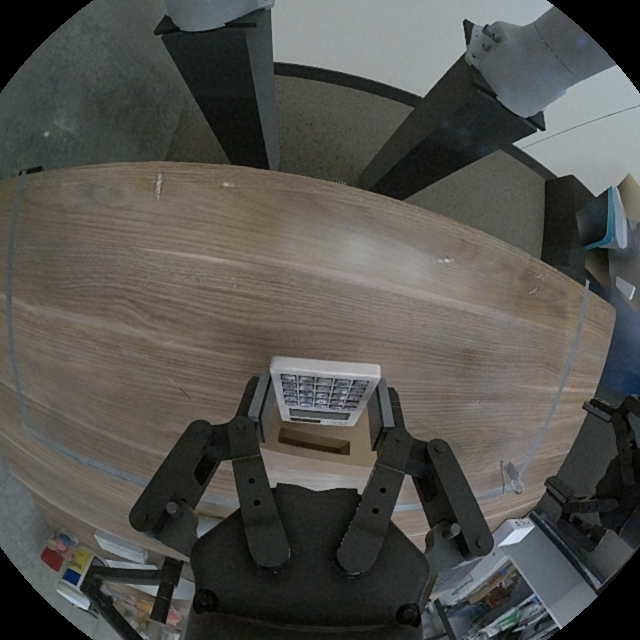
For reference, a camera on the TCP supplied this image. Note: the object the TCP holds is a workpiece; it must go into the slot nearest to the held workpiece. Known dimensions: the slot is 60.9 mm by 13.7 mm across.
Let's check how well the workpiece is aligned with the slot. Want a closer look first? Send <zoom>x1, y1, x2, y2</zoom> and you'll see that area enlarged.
<zoom>200, 250, 420, 470</zoom>
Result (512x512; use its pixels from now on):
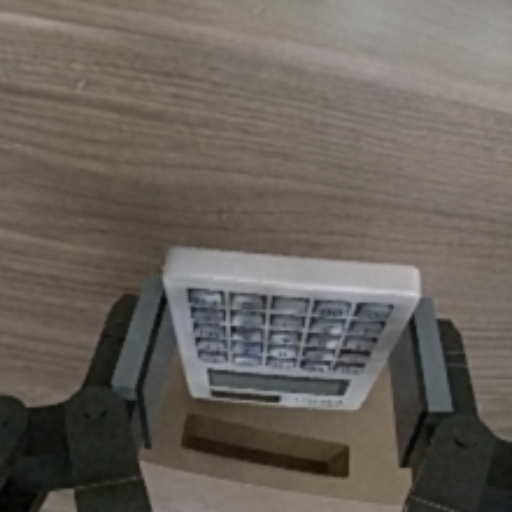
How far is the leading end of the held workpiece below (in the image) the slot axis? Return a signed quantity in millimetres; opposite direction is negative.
-12
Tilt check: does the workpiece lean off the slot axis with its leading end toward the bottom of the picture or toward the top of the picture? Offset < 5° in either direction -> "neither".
up
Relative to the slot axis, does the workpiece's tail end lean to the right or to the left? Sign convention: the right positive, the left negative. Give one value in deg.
-16
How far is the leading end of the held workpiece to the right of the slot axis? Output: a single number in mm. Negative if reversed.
-4
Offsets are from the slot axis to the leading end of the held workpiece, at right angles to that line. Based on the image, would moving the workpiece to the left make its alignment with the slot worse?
Yes
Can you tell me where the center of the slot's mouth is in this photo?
(268, 447)
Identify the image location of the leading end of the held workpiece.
(275, 394)
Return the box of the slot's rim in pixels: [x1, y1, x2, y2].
[180, 411, 349, 479]
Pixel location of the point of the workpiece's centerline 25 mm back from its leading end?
(278, 370)
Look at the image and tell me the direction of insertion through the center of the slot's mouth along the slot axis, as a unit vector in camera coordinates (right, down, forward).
[-0.32, 0.67, 0.67]
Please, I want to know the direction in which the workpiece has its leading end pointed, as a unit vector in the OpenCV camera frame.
[-0.05, 0.62, 0.79]
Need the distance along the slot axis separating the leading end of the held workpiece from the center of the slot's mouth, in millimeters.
20
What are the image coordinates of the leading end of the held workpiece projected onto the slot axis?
(287, 428)
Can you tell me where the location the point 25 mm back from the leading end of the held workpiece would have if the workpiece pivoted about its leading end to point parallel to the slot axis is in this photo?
(301, 362)
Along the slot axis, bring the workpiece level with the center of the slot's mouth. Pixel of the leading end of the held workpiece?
(257, 416)
